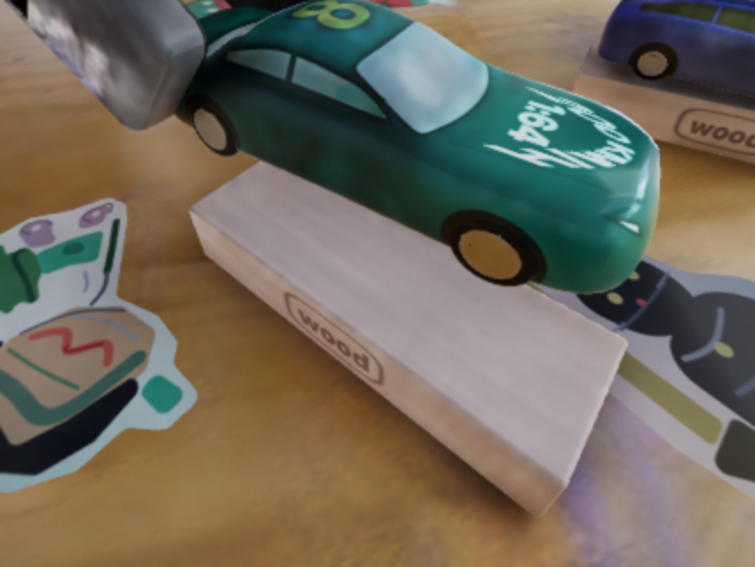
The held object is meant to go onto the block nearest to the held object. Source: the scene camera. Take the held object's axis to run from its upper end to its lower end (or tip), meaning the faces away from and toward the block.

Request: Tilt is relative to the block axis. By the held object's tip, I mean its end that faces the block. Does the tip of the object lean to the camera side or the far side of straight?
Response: It leans to the camera side, by 2°.

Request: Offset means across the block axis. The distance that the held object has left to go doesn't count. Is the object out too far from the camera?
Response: Yes

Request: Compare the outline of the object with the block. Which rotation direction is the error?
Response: Counterclockwise

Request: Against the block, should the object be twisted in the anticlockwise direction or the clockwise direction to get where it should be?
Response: clockwise
